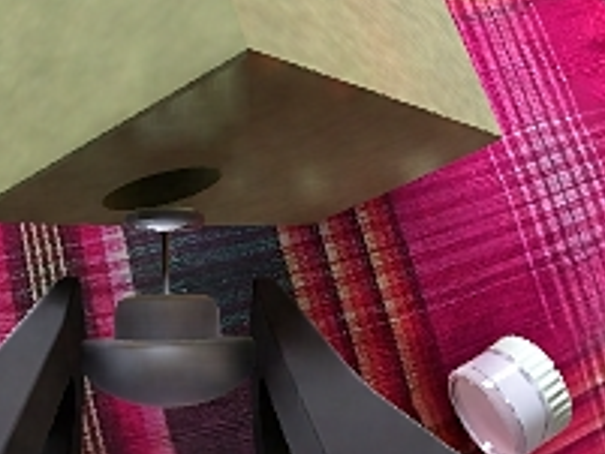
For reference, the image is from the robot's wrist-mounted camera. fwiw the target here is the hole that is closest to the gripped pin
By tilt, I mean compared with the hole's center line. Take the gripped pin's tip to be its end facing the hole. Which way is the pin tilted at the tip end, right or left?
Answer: Right
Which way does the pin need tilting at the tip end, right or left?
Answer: Left
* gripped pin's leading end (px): [164, 209]
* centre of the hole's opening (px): [162, 190]
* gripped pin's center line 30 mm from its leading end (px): [169, 404]
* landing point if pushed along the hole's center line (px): [158, 189]
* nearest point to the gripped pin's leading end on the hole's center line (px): [167, 209]
